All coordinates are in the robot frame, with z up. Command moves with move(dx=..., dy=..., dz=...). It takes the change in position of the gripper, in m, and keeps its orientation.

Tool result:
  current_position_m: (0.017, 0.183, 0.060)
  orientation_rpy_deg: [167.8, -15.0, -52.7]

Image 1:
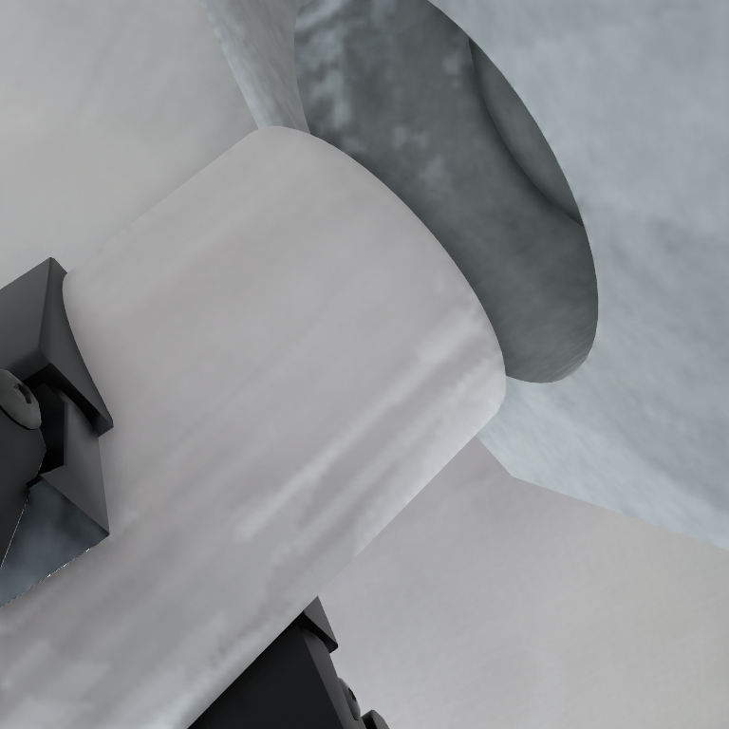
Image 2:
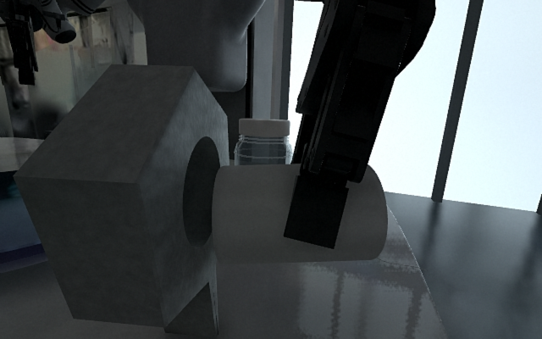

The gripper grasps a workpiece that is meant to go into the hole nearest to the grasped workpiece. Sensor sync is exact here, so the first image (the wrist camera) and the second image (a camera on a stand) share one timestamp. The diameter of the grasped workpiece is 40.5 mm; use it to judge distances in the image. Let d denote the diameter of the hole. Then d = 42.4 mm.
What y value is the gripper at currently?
0.183 m
